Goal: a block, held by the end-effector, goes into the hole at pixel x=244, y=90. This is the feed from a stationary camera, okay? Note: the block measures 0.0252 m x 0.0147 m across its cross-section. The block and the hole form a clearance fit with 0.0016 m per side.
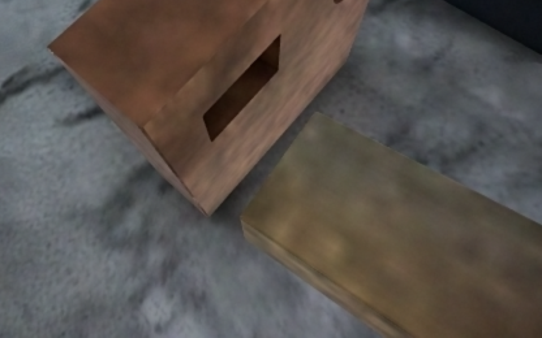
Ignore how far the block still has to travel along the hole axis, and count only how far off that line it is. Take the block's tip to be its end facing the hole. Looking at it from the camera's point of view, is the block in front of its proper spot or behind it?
front
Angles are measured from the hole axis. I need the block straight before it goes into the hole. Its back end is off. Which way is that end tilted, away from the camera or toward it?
Toward the camera.
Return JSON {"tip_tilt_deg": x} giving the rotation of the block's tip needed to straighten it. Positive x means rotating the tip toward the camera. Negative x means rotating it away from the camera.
{"tip_tilt_deg": 3}
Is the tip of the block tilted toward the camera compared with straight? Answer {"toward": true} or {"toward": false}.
{"toward": false}
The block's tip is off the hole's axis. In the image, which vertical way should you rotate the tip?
Up
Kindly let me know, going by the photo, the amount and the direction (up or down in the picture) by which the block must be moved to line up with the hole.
Up, 10 mm
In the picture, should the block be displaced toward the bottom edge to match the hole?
No
